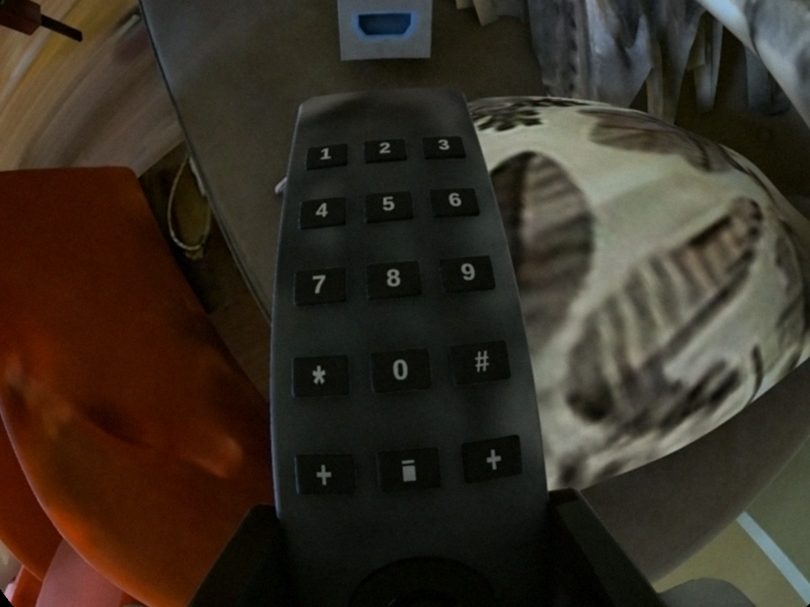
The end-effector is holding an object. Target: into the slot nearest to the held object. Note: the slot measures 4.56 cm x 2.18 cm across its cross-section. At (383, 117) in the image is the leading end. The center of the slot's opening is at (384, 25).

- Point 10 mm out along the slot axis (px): (384, 26)
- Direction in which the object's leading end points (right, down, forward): [-0.09, -0.92, 0.37]
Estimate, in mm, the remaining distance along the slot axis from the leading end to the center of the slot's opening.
Hard to tell when looking along the axis: roughly 200 to 232 mm. A side view would help.
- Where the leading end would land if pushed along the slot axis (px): (384, 31)
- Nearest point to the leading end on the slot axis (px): (383, 97)
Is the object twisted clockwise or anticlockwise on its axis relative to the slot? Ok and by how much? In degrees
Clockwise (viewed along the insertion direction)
Anticlockwise, 1°
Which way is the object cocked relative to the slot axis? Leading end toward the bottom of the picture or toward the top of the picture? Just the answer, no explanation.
Up
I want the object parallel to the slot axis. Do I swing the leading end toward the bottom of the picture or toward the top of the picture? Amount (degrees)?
Down, 18°
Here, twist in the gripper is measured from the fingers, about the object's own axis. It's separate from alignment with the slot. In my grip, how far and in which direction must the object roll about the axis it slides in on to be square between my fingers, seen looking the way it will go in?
2° counterclockwise
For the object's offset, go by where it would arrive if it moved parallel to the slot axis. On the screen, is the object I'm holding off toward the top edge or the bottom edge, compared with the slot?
bottom
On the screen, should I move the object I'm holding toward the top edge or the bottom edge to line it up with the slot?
top
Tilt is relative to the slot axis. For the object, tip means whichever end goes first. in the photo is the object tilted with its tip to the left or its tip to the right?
left
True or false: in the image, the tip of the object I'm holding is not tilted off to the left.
False
